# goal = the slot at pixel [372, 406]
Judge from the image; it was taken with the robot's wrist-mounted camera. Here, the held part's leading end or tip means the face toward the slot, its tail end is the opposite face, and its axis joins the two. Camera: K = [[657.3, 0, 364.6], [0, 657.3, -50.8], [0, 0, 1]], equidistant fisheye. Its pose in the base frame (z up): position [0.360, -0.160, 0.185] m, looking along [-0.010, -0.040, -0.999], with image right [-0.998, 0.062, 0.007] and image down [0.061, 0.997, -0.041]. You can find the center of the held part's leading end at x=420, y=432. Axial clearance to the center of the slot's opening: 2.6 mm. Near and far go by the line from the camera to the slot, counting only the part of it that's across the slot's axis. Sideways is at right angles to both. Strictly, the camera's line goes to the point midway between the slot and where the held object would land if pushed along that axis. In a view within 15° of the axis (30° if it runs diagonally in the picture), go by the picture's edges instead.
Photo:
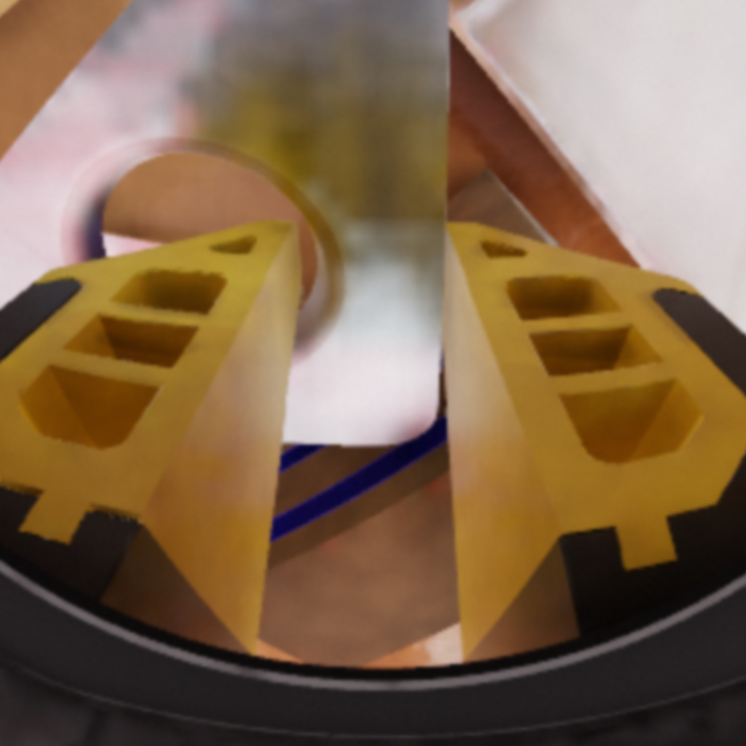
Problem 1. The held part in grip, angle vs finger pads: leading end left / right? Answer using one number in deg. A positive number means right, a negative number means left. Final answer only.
46

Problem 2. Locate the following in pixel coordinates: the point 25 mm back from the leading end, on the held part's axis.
x=308, y=358

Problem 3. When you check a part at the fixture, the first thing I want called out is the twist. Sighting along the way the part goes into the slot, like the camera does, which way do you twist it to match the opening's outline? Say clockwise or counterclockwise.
counterclockwise

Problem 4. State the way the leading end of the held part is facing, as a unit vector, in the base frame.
[-0.67, 0.74, -0.06]

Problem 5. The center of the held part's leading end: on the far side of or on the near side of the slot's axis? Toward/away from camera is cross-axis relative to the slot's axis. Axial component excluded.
near side

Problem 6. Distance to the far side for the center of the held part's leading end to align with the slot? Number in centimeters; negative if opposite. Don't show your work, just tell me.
2.48

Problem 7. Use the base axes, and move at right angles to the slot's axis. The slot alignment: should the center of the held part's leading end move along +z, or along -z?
-z

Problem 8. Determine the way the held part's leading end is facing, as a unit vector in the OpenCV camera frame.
[0.72, 0.70, 0.04]

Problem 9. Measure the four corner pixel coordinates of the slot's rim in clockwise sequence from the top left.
x=275, y=458, x=476, y=320, x=482, y=335, x=272, y=476

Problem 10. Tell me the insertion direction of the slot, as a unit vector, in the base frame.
[-0.61, 0.79, 0.00]

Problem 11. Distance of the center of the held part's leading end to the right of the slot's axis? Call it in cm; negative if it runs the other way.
0.19

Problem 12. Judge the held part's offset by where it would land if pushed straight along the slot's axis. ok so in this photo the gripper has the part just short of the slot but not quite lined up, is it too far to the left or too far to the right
too far to the right

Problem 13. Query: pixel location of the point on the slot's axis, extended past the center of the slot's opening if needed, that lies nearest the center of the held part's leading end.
x=363, y=399

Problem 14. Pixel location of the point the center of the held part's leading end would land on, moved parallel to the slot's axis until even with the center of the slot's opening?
x=429, y=439

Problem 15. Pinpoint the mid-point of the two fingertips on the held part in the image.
x=369, y=250

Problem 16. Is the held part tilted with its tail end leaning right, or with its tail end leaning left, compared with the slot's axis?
left

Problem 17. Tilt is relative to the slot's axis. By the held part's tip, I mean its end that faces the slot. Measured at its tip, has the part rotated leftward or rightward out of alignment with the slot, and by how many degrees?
Rightward, 6°
